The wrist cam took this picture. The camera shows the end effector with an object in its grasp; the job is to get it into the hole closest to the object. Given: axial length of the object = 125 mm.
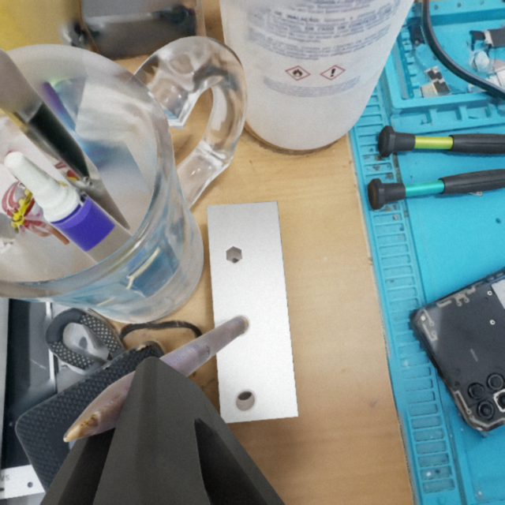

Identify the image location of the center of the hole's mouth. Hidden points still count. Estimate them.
[239, 325]

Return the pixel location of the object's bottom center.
[240, 324]

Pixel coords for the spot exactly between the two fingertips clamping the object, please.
[151, 388]

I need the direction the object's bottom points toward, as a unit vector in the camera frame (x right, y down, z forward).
[0.16, 0.04, 0.99]

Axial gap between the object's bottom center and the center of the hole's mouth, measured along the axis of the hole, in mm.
Unclear from nearly end-on: roughly 0 to 21 mm. A look from the side would help.

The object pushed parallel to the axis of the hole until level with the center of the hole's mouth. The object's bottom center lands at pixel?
[239, 325]

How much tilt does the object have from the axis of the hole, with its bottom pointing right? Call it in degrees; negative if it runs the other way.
10.8

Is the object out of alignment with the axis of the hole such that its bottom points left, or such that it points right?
Right

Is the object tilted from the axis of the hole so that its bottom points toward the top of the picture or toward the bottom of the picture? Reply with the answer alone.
Up

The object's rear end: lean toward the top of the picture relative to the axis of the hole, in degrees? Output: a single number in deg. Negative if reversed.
-8.2

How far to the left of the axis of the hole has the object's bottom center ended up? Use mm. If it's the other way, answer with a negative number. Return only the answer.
0
